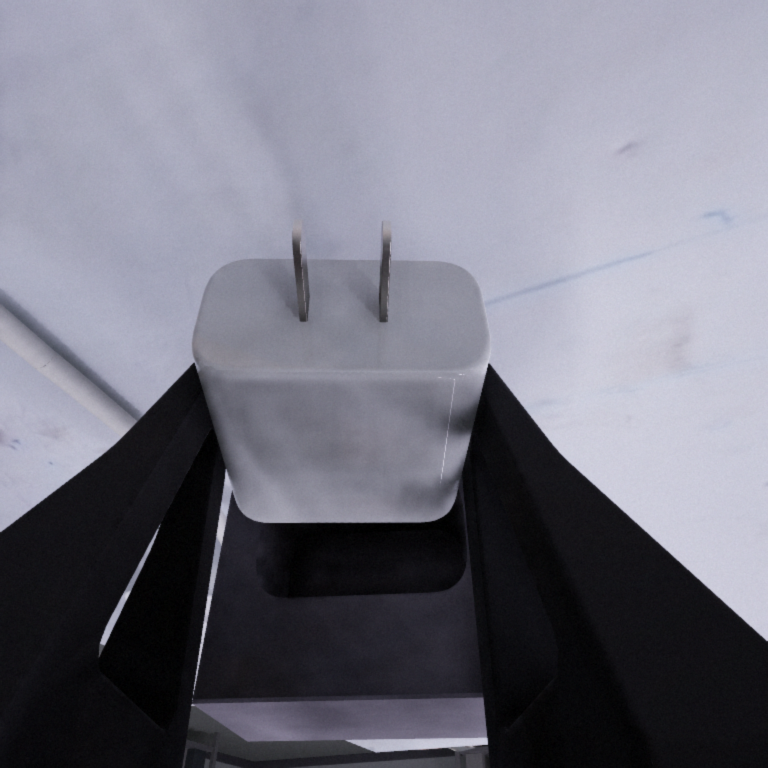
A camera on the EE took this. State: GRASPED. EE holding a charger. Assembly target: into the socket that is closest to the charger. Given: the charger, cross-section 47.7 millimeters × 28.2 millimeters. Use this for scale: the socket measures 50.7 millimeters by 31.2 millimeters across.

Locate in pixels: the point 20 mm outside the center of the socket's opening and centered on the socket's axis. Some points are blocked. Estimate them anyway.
(348, 490)
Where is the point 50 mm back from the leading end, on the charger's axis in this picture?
(343, 302)
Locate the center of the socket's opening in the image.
(360, 532)
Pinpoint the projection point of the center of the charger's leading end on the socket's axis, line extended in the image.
(348, 490)
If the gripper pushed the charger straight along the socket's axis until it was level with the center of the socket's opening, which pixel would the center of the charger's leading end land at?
(359, 513)
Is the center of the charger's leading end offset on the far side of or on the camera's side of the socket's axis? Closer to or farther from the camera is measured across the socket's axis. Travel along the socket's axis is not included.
far side
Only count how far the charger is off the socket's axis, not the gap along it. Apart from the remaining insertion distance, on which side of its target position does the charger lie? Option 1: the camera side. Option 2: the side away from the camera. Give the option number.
2
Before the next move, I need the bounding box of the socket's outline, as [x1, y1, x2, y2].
[257, 474, 466, 597]
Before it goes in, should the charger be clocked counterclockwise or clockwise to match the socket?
clockwise
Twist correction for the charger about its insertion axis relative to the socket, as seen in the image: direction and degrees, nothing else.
clockwise 1.5°
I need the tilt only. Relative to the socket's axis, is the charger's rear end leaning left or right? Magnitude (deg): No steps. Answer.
right, 8.0 degrees
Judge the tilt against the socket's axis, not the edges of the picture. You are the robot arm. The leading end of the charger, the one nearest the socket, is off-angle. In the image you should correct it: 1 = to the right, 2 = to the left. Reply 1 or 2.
1
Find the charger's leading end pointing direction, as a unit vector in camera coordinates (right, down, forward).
[-0.03, 0.65, 0.75]
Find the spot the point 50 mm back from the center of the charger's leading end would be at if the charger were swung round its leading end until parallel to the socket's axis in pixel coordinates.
(299, 307)
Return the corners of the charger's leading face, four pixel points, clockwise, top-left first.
(249, 422), (445, 423), (456, 525), (233, 526)
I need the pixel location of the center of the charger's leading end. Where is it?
(347, 471)
